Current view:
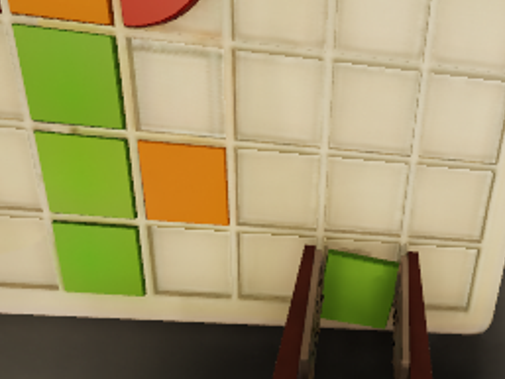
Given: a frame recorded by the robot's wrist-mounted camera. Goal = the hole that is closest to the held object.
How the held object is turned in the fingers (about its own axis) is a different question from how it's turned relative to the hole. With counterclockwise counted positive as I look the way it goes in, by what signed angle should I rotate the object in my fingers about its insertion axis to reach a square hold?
8.2°
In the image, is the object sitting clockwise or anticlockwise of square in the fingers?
clockwise
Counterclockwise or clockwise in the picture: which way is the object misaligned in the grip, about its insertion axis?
clockwise
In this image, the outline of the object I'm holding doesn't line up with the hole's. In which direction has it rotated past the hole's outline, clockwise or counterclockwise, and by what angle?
Clockwise, 7.0°.
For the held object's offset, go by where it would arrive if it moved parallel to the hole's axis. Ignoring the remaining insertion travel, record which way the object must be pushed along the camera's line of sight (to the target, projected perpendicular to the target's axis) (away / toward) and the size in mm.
Toward, 4.9 mm
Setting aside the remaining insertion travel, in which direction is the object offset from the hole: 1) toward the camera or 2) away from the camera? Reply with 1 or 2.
2
